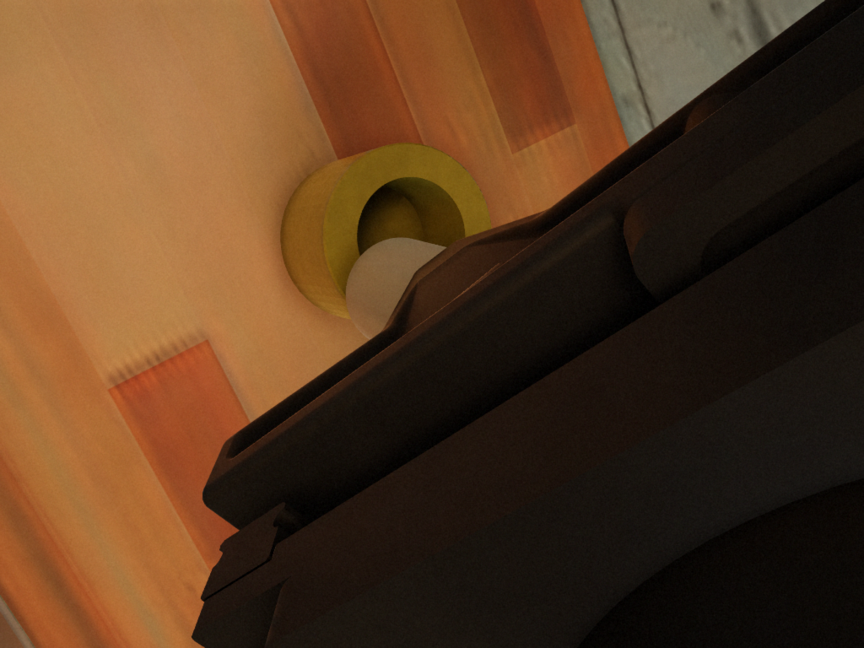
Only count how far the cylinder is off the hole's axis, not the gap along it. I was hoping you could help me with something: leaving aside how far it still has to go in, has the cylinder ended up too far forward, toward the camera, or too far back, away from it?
forward

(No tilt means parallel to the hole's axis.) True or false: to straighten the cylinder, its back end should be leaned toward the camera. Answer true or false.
false

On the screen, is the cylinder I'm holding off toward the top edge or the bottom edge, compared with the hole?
bottom

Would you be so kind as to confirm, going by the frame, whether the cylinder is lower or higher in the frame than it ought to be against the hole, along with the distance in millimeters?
Lower, 15 mm

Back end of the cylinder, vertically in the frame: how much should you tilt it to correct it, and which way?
5.6°, up
